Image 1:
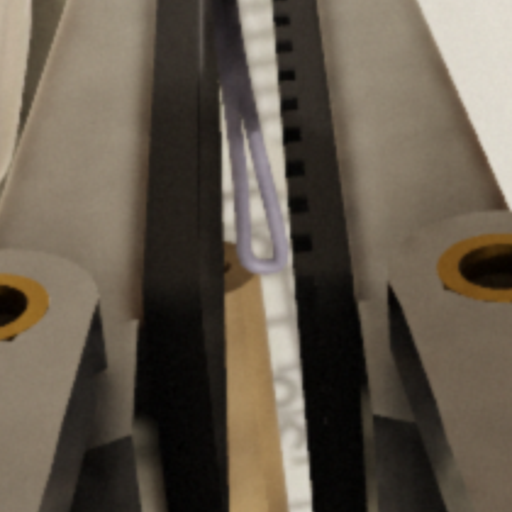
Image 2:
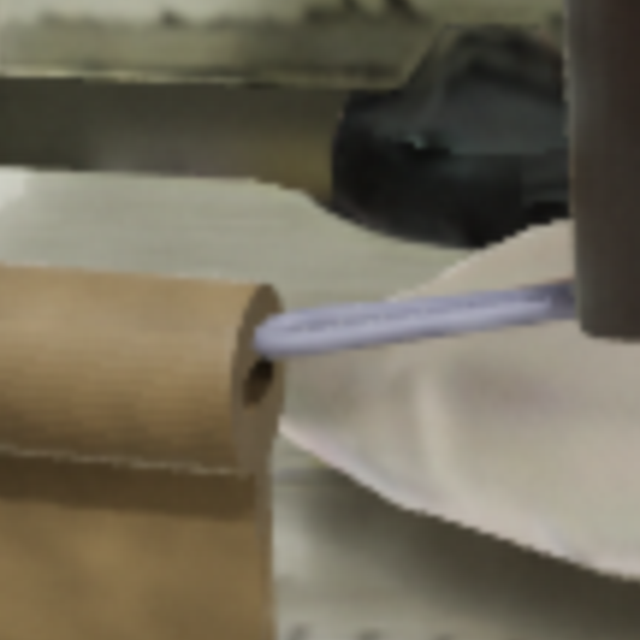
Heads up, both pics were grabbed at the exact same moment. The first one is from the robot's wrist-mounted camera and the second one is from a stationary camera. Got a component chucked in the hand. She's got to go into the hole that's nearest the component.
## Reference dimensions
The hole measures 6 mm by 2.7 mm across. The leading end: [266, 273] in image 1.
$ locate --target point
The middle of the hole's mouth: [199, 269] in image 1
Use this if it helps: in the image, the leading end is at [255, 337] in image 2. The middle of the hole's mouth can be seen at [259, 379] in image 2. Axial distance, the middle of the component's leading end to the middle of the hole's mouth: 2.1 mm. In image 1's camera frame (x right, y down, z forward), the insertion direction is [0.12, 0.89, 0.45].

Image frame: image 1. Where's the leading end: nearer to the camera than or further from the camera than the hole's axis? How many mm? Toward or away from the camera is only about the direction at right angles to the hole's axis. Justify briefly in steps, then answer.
Image 1: leading end at [266, 273], hole at [199, 269]
Image 2: leading end at [255, 337], hole at [259, 379]
Let g be the gap along the axis, d the offset away from image 1's camera, and s the offset to the right in image 1
s ≈ 6.3 mm
In image 1 it looks -1.2 mm out along the axis: 0.87 g + 0.49 d - 0.01 s = -1.2
In image 2 it looks -2.3 mm across the axis (down is positive): 0.88 d + 0.48 s = -2.3
Solving: g = 2.1 mm, d = -6.0 mm
=> nearer, 6.0 mm
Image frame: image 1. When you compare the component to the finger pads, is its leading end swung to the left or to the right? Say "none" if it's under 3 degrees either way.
none
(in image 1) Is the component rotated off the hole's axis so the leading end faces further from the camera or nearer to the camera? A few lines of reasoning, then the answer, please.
Leading end at [266, 273]
20 mm back along its center line: [243, 100]
If it were straight, that would be at [243, 78]
The difference has a component of 17.9 px nearer to the camera
At about 4.63 px/mm, that's 17.9 / 4.63 = 3.9 mm
Its tail end leans asin(3.9 / 20) = 11° that way, so its leading end points further from the camera
=> further
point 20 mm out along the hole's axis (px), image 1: [173, 81]
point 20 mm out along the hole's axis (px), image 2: [587, 408]
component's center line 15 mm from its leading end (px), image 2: [510, 309]
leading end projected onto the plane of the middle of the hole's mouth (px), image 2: [220, 334]
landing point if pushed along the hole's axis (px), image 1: [269, 292]
